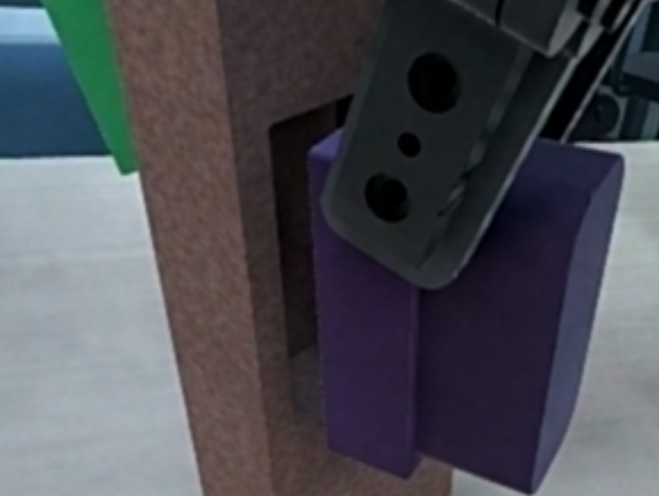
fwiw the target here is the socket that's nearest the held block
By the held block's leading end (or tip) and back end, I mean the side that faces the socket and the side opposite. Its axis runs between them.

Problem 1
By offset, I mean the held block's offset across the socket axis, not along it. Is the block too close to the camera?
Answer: Yes.

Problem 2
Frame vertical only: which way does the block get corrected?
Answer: Toward the top

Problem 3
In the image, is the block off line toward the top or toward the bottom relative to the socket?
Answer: Toward the bottom

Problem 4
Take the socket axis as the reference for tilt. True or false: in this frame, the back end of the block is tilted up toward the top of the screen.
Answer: True

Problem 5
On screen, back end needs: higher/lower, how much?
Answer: Lower, 9°

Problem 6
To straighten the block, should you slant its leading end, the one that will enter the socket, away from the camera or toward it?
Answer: away

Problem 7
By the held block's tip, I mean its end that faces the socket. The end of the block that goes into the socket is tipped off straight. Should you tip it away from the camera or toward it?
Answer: away
